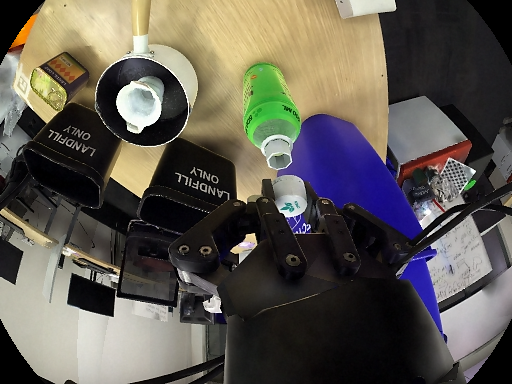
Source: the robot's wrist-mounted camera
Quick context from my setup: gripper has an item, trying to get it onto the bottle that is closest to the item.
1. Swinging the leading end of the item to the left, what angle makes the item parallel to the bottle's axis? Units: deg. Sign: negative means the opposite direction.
2

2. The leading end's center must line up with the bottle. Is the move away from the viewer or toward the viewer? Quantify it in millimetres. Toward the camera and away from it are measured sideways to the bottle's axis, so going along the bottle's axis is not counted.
1.7 mm toward
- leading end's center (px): (286, 187)
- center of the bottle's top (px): (279, 161)
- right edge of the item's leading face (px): (304, 184)
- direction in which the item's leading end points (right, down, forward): [0.00, -0.76, 0.65]
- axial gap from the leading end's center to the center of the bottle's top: 29.5 mm
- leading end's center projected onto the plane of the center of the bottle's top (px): (282, 161)
